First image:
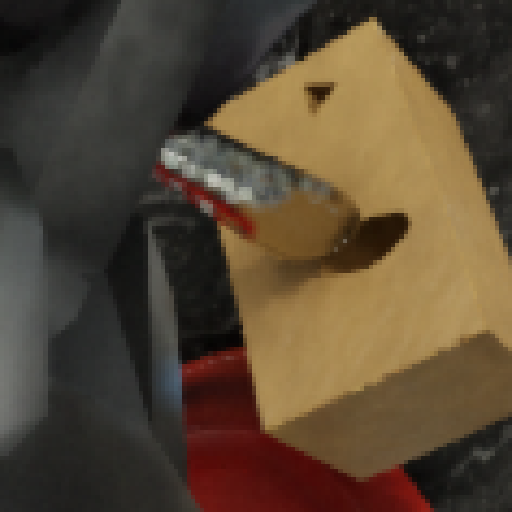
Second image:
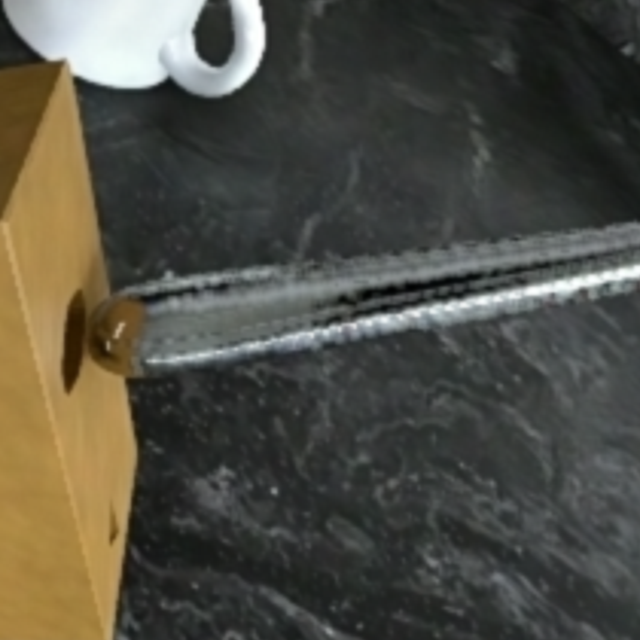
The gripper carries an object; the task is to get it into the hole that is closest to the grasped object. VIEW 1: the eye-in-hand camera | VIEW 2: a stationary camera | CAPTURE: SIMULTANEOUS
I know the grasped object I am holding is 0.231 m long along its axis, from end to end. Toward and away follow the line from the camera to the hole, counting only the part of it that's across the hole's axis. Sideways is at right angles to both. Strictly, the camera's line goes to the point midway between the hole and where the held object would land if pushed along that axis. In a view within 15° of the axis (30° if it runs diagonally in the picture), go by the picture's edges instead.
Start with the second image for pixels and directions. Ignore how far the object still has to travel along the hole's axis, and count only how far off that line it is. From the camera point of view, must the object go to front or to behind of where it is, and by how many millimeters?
To front, 6.7 mm

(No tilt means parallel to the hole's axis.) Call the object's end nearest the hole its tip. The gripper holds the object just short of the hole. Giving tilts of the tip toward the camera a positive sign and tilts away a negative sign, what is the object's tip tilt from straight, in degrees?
+5°

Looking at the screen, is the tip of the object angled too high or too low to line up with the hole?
Too low

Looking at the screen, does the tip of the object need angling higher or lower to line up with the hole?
Higher

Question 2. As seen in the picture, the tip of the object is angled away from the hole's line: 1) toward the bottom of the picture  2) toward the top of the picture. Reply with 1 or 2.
1
